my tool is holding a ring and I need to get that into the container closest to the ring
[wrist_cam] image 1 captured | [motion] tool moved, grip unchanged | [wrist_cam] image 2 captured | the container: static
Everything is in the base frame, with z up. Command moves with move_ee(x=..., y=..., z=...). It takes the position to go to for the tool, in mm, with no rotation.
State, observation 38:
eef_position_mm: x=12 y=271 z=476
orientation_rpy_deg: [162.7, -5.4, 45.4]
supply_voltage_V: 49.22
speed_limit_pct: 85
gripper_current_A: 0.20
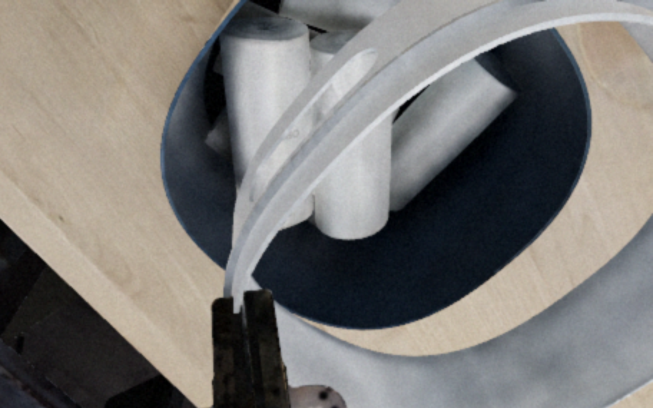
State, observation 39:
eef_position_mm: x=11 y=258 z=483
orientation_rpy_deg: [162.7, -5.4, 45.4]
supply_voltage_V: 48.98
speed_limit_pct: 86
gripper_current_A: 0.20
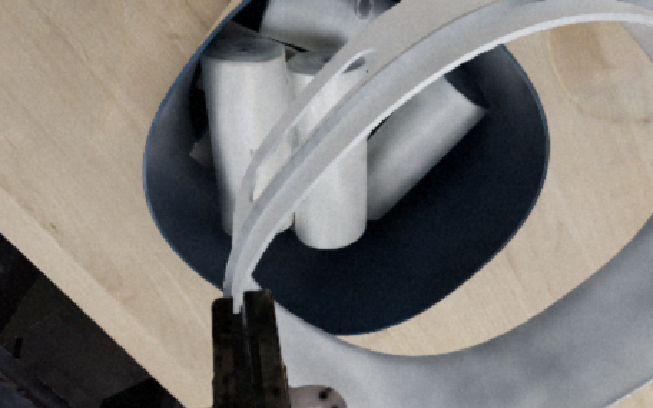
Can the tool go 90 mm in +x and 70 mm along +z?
move_ee(x=101, y=258, z=553)

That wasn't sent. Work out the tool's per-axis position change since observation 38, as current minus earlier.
x=-1 y=-13 z=7
